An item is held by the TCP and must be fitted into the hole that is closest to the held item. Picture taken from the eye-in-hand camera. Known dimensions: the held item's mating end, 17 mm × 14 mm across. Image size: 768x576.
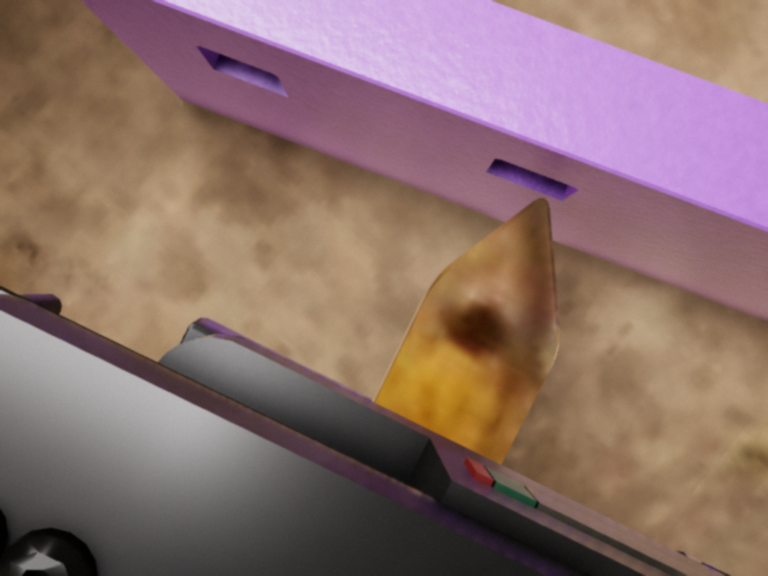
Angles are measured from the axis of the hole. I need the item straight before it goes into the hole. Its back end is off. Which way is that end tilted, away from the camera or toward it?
Toward the camera.
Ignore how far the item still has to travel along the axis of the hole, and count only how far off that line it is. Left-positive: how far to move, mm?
3.3 mm
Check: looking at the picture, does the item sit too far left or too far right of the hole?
Too far right
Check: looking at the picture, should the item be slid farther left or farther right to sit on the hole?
Farther left
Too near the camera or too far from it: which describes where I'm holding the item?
Too near the camera.
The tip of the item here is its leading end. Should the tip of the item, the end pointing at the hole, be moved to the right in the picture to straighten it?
No
